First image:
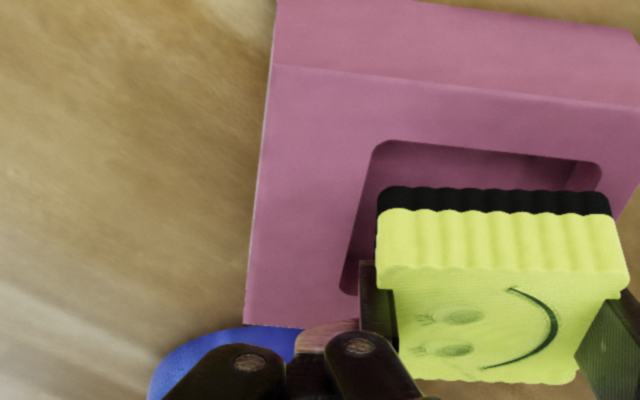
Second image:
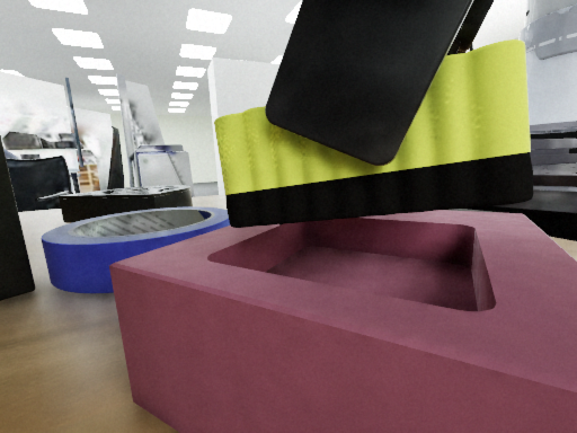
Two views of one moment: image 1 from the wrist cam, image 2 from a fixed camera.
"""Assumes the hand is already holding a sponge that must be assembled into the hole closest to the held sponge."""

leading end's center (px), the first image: x=476, y=255
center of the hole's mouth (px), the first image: x=460, y=234
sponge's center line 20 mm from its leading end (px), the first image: x=485, y=327
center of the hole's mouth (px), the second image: x=354, y=240
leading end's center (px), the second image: x=366, y=203
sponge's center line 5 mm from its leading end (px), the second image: x=364, y=183
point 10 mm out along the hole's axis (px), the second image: x=354, y=202
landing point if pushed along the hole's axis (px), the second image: x=366, y=242
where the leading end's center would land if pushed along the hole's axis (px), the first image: x=470, y=225
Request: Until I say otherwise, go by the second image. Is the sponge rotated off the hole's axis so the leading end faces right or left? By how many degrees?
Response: right, 6.5°
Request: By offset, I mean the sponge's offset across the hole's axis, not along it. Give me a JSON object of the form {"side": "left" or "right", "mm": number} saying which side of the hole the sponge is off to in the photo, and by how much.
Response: {"side": "right", "mm": 2.9}
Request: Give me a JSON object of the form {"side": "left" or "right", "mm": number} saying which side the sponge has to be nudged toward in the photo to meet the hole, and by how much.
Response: {"side": "left", "mm": 2.9}
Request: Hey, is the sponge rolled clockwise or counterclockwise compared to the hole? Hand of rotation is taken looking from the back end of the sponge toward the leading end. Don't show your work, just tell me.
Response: counterclockwise
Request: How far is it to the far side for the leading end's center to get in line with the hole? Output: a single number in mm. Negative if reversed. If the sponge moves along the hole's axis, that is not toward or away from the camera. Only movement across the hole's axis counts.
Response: +2.4
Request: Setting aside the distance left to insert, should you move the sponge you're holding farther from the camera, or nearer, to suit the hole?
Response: Farther
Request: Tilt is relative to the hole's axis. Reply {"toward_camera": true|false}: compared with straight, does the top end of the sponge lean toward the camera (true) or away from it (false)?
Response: {"toward_camera": false}
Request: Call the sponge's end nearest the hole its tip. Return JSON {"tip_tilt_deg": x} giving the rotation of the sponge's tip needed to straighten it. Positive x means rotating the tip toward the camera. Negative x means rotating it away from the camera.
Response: {"tip_tilt_deg": -4.1}
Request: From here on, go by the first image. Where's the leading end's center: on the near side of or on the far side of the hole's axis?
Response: near side
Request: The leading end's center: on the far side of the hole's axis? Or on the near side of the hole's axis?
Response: near side
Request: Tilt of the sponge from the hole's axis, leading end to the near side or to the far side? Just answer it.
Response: near side
